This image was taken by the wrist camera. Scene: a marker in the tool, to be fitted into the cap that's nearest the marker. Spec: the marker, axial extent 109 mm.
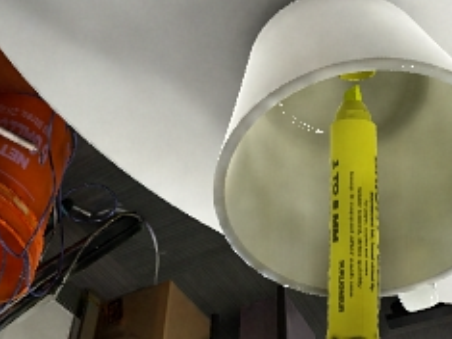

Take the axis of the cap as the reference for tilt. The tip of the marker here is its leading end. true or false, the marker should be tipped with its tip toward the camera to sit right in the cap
true
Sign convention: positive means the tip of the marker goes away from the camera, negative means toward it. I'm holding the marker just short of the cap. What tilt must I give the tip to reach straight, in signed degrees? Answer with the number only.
-2
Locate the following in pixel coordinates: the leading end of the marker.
(353, 85)
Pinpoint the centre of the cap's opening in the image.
(353, 71)
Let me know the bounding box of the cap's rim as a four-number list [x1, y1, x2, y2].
[333, 63, 373, 79]
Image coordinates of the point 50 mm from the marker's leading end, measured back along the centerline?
(355, 220)
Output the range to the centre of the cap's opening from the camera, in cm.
18.9 cm
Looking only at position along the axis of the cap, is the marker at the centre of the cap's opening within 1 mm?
No
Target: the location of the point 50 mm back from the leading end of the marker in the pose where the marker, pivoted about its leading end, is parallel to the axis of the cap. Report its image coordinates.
(354, 221)
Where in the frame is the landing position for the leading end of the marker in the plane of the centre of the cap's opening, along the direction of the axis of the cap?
(352, 69)
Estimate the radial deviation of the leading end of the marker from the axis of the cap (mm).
2.3 mm
